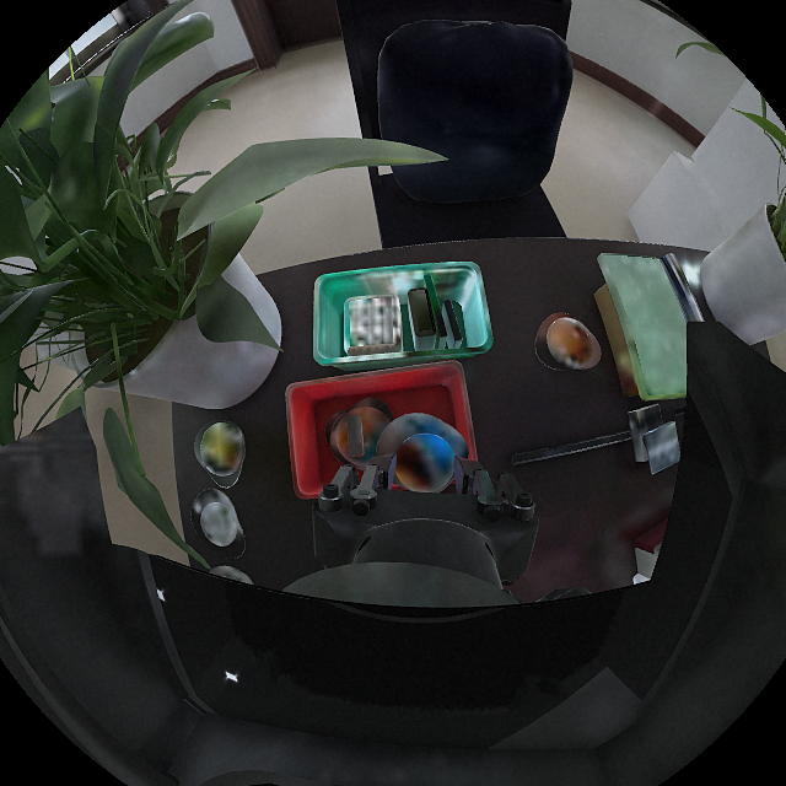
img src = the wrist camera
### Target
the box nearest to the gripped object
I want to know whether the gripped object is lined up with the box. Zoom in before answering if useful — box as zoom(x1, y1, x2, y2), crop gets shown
zoom(150, 160, 580, 590)
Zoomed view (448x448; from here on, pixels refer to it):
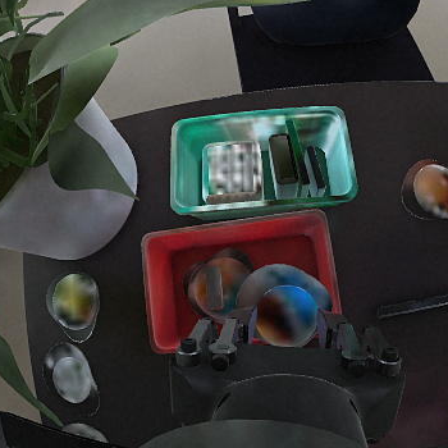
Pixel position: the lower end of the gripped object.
x=284, y=306
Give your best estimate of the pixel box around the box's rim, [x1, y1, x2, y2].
[144, 212, 339, 349]
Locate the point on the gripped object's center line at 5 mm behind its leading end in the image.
x=283, y=307
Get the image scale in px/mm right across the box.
1.3
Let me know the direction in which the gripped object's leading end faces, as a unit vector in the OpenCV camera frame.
[0.09, 0.05, 0.99]
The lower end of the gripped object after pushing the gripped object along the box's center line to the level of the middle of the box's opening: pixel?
x=283, y=306
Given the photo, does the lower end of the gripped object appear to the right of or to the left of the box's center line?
right
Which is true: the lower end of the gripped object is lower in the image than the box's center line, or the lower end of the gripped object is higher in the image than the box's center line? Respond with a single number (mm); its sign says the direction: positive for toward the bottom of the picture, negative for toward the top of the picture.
17.8
